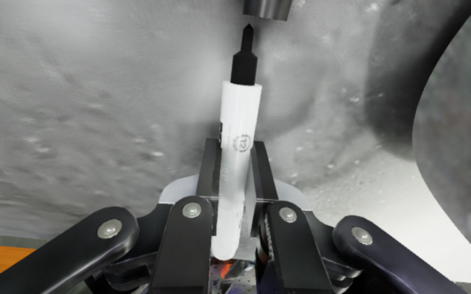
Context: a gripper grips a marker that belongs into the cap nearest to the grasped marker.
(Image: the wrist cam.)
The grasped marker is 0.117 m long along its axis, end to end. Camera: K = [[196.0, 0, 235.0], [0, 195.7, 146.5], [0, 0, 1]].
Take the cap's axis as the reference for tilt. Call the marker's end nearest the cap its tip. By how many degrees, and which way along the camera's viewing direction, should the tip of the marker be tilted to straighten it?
10° toward the camera
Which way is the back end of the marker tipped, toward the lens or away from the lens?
Toward the lens
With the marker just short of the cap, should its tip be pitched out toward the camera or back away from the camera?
Out toward the camera
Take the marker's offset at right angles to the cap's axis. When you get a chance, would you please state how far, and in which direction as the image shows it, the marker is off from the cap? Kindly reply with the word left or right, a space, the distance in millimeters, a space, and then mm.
left 5 mm
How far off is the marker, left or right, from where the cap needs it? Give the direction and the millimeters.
5 mm left
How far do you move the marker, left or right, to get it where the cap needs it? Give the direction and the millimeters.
5 mm right
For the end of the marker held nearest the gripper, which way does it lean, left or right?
right
